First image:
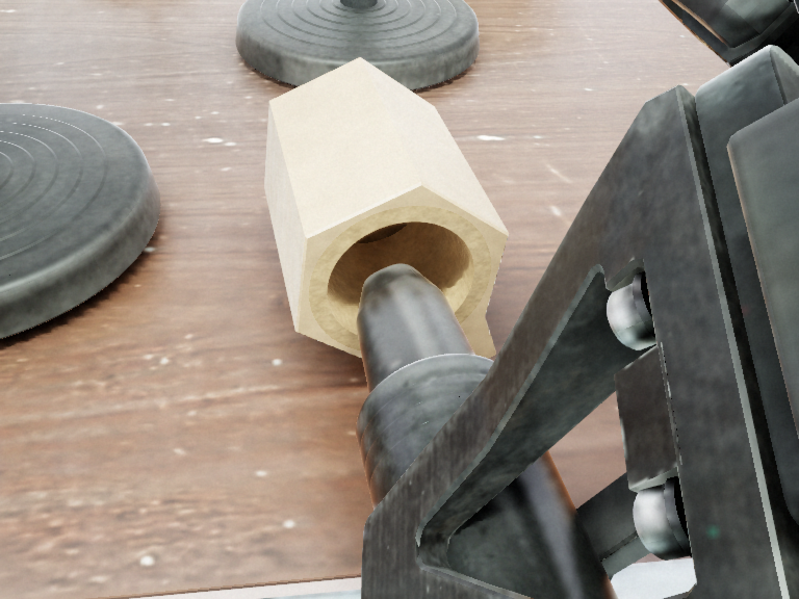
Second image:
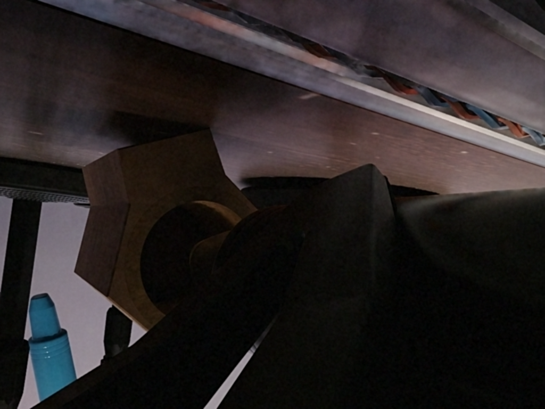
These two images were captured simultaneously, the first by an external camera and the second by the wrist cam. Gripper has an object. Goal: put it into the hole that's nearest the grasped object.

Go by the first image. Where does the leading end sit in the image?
(394, 291)

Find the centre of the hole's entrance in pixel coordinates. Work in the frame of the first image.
(401, 284)

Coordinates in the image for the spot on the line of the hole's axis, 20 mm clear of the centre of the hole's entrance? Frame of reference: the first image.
(425, 344)

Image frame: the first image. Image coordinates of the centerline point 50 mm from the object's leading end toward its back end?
(458, 472)

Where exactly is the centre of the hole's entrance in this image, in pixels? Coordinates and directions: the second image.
(201, 262)

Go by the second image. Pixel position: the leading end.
(213, 267)

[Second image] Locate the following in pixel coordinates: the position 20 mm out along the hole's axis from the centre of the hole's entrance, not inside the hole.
(230, 269)

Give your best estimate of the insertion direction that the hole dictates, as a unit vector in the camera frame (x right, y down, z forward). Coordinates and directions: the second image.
[-0.48, 0.01, 0.88]

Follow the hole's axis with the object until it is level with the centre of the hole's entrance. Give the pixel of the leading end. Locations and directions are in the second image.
(209, 265)

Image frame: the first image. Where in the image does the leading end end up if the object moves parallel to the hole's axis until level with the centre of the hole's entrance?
(391, 282)

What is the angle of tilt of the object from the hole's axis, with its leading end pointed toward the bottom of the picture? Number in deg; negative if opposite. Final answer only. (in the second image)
+1

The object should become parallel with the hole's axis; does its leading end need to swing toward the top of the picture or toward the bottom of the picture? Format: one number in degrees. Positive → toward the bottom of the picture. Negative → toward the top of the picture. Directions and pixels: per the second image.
-1

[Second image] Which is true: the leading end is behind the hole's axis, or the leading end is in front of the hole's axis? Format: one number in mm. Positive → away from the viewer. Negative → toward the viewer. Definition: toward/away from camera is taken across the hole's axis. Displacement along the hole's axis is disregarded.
+2.6

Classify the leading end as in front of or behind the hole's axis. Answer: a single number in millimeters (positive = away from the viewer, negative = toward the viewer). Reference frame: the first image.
-1.6

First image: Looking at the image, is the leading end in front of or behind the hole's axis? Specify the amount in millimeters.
in front, 1.6 mm
